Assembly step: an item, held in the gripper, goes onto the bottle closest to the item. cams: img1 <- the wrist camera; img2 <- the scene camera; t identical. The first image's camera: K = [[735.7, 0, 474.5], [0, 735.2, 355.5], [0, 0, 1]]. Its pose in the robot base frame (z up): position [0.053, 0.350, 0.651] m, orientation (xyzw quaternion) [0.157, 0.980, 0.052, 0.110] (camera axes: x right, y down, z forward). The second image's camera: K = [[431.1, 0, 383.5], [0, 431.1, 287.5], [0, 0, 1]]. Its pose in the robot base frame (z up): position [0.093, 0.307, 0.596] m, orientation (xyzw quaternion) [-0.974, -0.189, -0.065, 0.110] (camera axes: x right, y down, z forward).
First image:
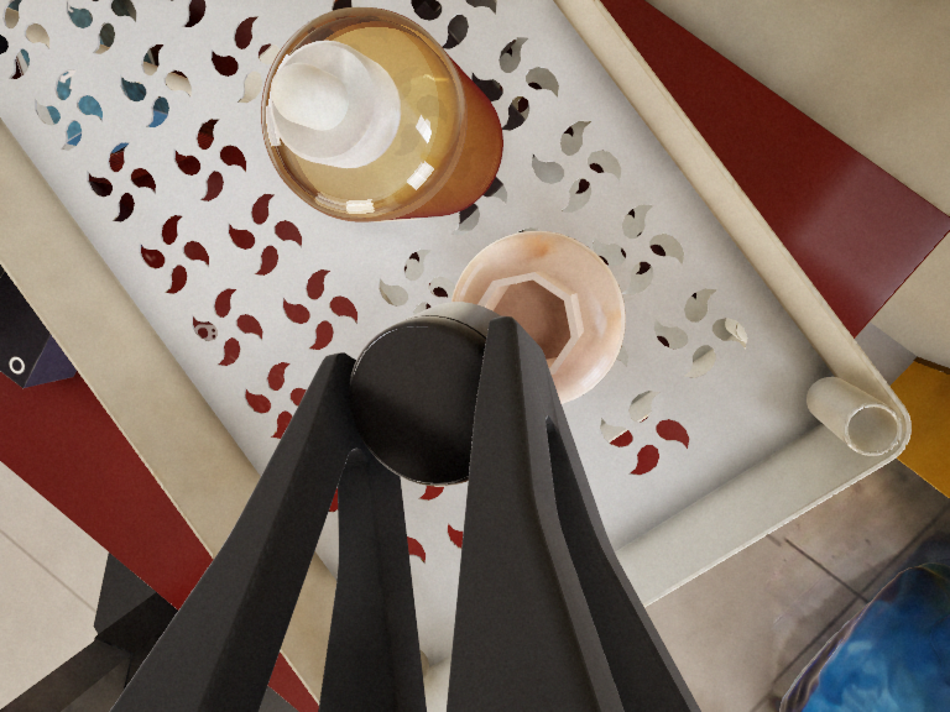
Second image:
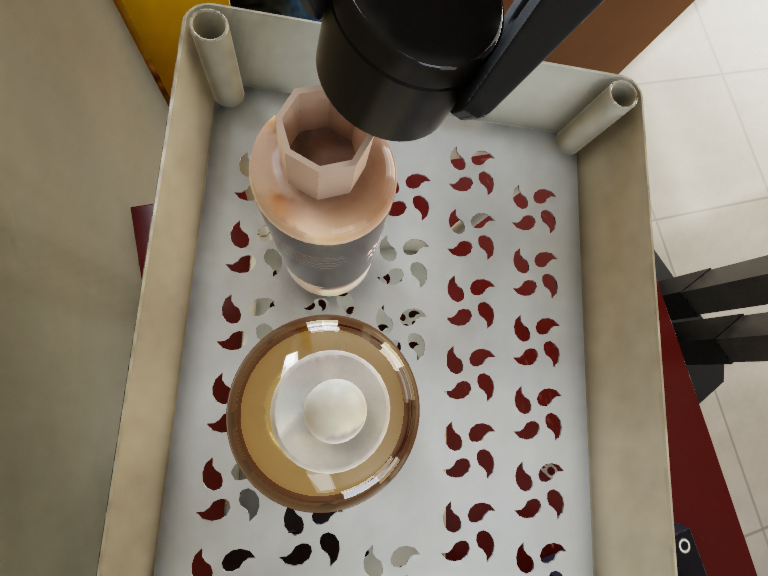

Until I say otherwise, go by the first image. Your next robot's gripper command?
Tilt the item's rear end 7° right and 7° up in the image, pivoting on its leading end. Move the item 8 mm right and 7 mm up in the image. Then slide it straight on.
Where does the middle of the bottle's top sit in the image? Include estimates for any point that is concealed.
(523, 327)
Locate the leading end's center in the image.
(462, 376)
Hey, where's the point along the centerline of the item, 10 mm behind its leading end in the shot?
(442, 392)
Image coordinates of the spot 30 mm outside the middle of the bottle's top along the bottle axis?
(497, 346)
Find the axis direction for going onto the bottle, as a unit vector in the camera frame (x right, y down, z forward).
[0.20, -0.14, 0.97]
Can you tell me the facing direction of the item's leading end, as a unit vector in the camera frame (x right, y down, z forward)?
[0.32, -0.24, 0.92]
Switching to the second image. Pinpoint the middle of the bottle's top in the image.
(325, 126)
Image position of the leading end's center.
(387, 74)
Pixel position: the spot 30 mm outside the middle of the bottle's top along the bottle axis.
(332, 17)
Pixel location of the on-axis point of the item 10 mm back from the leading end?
(408, 34)
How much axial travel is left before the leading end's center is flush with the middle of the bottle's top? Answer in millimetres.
19 mm
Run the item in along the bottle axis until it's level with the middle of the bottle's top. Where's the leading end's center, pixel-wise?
(372, 130)
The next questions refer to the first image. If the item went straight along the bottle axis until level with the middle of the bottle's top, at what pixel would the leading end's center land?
(483, 360)
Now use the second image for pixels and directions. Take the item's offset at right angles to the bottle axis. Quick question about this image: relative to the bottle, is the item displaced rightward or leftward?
It's displaced rightward.
